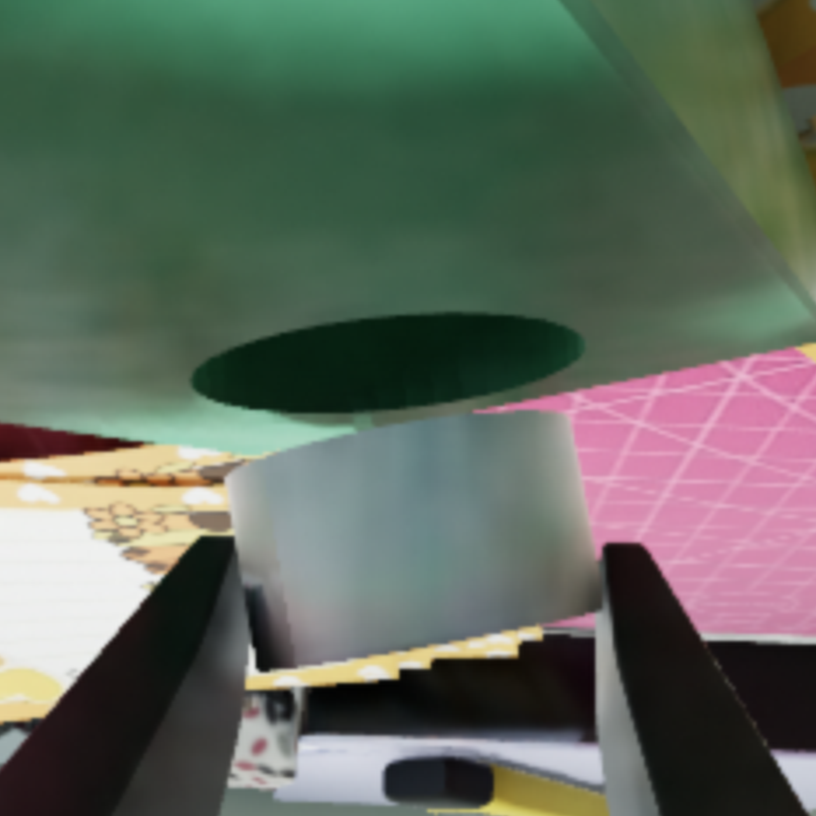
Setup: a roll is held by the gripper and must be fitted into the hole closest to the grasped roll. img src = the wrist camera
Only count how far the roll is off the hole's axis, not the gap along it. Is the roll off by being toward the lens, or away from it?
Away from the lens, 10.9 mm.

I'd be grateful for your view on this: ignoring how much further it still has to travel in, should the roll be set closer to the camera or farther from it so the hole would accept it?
closer

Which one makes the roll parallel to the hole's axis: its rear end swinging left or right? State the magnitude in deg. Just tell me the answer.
4 deg left

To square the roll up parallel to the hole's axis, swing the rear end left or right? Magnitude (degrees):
4 deg left

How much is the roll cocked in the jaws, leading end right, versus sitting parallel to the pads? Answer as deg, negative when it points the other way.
-11

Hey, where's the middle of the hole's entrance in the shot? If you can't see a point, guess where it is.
[389, 371]

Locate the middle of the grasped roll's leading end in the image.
[399, 453]

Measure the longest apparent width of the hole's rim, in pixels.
396

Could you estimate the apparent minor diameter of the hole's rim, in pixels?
93

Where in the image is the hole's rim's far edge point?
[393, 409]

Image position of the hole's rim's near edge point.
[384, 316]

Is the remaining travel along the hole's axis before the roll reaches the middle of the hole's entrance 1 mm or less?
No

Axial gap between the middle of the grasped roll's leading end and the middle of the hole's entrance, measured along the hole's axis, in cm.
0.57 cm

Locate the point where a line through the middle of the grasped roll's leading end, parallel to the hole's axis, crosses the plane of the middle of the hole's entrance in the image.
[393, 396]

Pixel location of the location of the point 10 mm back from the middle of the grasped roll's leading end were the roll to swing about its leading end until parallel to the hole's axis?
[409, 552]

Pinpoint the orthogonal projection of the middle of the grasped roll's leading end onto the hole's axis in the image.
[396, 434]

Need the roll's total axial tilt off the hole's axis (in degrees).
4
